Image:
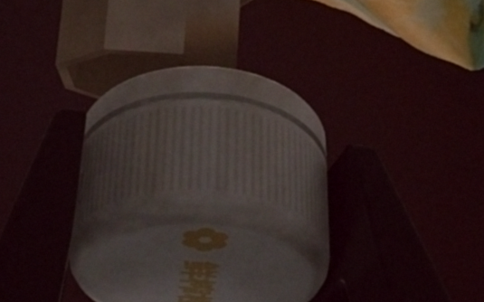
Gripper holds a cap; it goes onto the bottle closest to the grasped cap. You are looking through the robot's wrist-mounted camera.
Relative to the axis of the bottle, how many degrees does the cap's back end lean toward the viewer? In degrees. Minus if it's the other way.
20.7
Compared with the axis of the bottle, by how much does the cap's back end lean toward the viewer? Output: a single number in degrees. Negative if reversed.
20.7
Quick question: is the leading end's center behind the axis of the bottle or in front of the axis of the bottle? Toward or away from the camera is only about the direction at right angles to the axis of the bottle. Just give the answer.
In front
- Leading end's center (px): [202, 143]
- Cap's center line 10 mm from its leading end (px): [200, 211]
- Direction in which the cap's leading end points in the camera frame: [0.02, -0.79, 0.61]
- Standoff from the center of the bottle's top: 9.8 mm
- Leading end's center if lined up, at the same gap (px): [141, 151]
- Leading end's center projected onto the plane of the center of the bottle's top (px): [207, 72]
